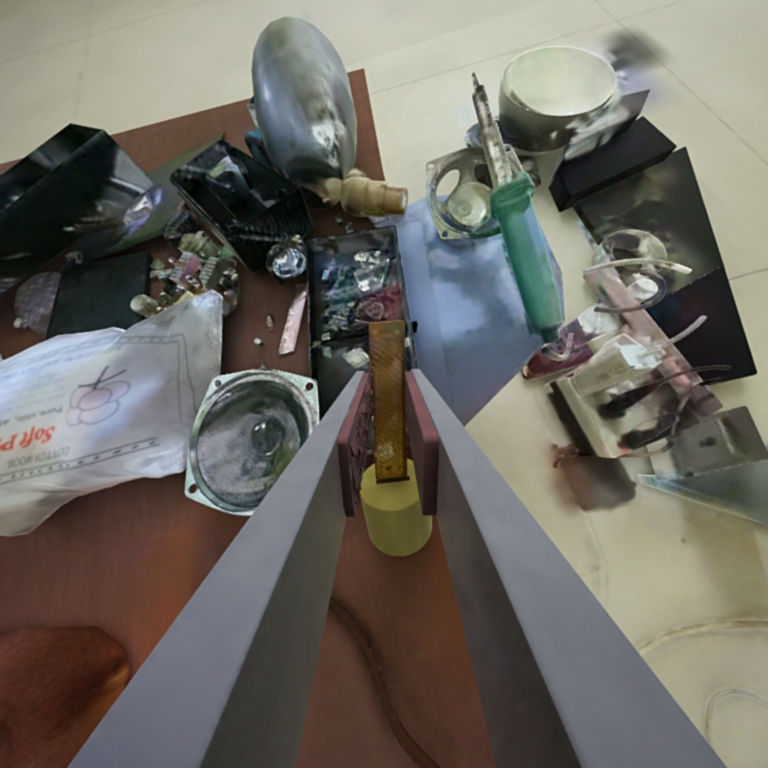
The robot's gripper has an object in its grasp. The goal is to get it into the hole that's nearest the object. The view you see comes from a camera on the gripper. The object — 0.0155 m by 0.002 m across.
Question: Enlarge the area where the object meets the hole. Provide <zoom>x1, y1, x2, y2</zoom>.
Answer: <zoom>300, 360, 430, 490</zoom>
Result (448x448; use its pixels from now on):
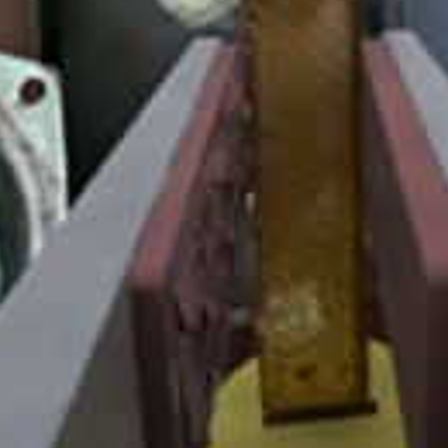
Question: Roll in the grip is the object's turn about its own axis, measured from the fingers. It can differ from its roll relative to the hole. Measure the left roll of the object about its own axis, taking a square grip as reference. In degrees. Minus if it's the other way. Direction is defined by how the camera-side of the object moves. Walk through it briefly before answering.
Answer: Across its leading end, its midline runs from (260, 407) to (368, 405)
Square in the fingers, that would run from (260, 407) to (368, 405)
So it's rolled about 0°
So: 0
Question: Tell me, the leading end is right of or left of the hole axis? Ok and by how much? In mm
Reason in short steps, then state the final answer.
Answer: Leading end at (314, 406), hole at (320, 413)
Gap along the axis ≈ 1.2 mm
Pushed straight in, it lands at (315, 412)
Its miss has a component of 4.6 px left
Scale that way ≈ 7.09 px/mm
Offset = 4.6 / 7.09 = 0.6 mm
So: Left, 0.6 mm
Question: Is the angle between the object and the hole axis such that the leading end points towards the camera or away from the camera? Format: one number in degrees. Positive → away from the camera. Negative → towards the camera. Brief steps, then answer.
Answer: If it were straight, the object would be seen about 48° from end-on
It's seen about 50° from end-on
Its tail end leans 50 - 48 = 2° away from the camera, so its leading end points towards the camera
So: -2
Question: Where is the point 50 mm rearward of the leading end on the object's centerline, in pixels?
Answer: (301, 64)
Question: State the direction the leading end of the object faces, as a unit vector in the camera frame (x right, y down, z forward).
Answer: [0.04, 0.96, 0.29]
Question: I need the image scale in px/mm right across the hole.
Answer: 7.1
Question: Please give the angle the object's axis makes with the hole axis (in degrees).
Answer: 6°
